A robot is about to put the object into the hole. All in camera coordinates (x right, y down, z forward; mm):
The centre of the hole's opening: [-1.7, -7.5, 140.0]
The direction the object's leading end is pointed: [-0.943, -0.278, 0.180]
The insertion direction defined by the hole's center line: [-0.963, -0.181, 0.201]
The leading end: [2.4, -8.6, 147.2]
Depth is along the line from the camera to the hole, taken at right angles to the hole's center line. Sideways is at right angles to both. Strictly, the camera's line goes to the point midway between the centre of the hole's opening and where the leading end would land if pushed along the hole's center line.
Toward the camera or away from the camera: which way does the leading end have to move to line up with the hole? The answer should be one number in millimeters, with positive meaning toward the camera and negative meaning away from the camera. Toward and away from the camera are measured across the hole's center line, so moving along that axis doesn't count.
8
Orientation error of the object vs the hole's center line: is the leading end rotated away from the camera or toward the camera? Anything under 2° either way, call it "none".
none
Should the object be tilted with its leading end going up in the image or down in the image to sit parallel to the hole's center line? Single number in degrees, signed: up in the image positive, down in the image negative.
-6
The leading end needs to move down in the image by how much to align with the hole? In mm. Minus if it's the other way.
1
